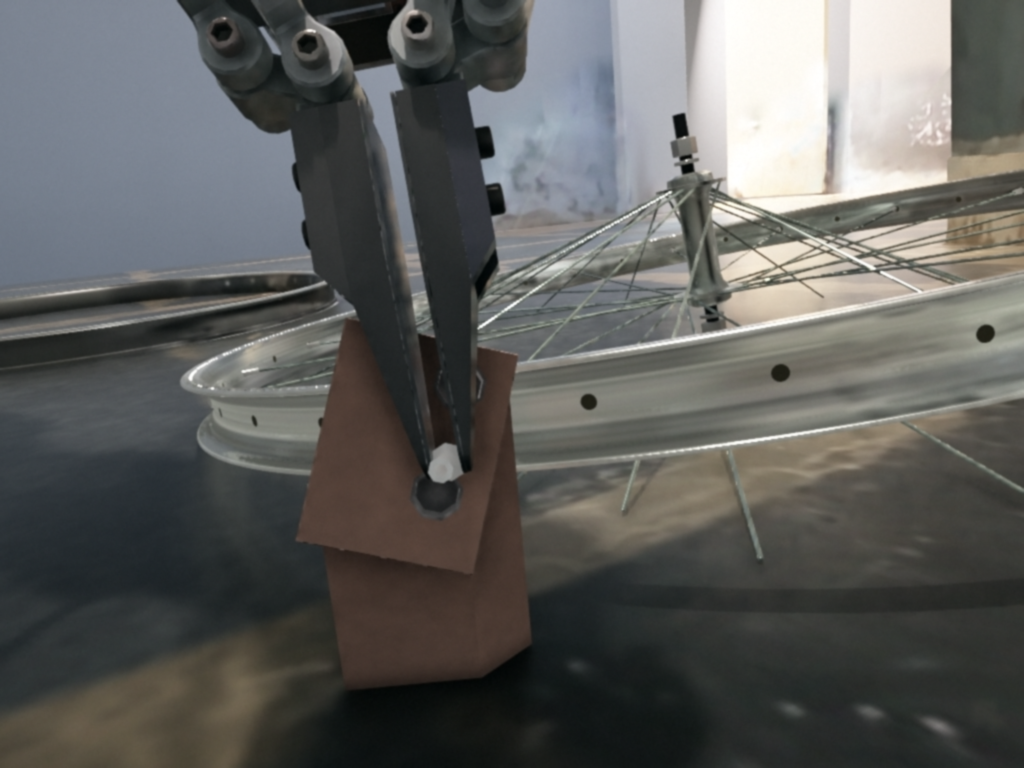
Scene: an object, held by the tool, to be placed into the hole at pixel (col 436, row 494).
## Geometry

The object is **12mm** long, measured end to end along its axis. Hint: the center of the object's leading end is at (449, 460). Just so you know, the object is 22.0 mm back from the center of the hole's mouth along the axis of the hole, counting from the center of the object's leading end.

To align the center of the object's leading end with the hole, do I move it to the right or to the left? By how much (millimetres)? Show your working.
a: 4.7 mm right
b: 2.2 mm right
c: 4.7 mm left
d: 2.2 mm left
Leading end at (449, 460), hole at (436, 494)
Gap along the axis ≈ 22.0 mm
Pushed straight in, it lands at (448, 454)
Its miss has a component of 11.4 px to the right
Scale that way ≈ 5.24 px/mm
Offset = 11.4 / 5.24 = 2.2 mm
Final answer: d
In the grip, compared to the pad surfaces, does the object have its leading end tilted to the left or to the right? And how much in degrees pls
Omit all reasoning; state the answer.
1 degree right
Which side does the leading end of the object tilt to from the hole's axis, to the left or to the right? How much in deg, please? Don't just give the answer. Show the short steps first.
Leading end at (449, 460)
10 mm back along its center line: (442, 468)
If it were straight, that would be at (450, 464)
The difference has a component of 7.6 px to the left
At about 6.67 px/mm, that's 7.6 / 6.67 = 1.1 mm
Its back end leans asin(1.1 / 10) = 6° that way, so its leading end points to the right
Final answer: 6 degrees right
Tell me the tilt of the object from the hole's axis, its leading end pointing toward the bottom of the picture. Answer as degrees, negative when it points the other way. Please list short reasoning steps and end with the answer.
Leading end at (449, 460)
10 mm back along its center line: (442, 468)
If it were straight, that would be at (450, 464)
The difference has a component of 4.0 px toward the bottom of the picture
At about 6.67 px/mm, that's 4.0 / 6.67 = 0.6 mm
Its back end leans asin(0.6 / 10) = 3° that way, so its leading end points toward the top of the picture
Final answer: -3
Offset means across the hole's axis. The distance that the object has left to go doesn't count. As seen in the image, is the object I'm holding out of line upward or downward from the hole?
upward
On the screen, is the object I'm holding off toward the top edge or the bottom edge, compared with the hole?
top
